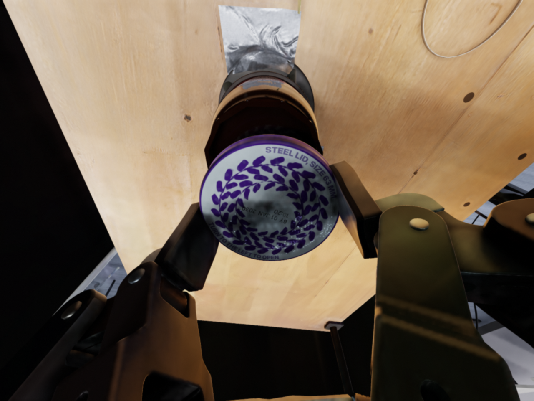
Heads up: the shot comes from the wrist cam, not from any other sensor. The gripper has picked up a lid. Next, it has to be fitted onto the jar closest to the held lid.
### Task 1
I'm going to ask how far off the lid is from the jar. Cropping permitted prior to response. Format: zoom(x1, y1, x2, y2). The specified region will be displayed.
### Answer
zoom(140, 60, 360, 280)
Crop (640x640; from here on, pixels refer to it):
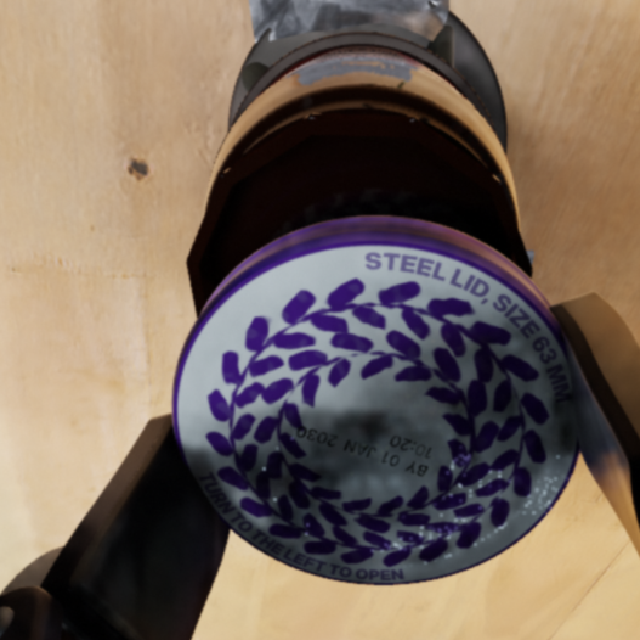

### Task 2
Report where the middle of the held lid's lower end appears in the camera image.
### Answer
(376, 417)

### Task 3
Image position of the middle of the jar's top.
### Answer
(359, 308)

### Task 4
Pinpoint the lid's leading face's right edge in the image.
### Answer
(571, 423)

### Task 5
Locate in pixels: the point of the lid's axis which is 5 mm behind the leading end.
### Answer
(375, 432)

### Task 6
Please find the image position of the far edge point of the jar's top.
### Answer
(359, 439)

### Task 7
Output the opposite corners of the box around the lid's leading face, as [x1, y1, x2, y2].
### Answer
[185, 216, 575, 553]

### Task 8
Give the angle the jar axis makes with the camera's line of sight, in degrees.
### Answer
25 deg

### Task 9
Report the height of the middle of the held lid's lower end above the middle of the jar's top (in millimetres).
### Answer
12.5 mm

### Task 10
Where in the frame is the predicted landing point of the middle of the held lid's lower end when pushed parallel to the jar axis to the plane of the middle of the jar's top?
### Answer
(376, 377)

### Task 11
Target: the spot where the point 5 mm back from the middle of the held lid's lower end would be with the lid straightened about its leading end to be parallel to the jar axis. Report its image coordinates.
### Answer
(376, 435)

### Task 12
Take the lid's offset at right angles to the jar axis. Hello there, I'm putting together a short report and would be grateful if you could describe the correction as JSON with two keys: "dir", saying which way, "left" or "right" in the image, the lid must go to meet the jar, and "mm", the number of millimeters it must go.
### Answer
{"dir": "left", "mm": 3.2}

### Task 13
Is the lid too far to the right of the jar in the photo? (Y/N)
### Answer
Y

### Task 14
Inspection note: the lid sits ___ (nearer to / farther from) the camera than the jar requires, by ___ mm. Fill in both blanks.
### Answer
Farther from, 14.5 mm

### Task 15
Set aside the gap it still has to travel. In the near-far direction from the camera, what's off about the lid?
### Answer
It's too far from the camera.

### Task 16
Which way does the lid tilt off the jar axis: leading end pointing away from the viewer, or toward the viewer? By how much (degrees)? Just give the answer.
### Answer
away, 6 deg

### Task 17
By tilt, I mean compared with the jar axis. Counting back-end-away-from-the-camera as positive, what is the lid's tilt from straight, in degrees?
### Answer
-6 degrees
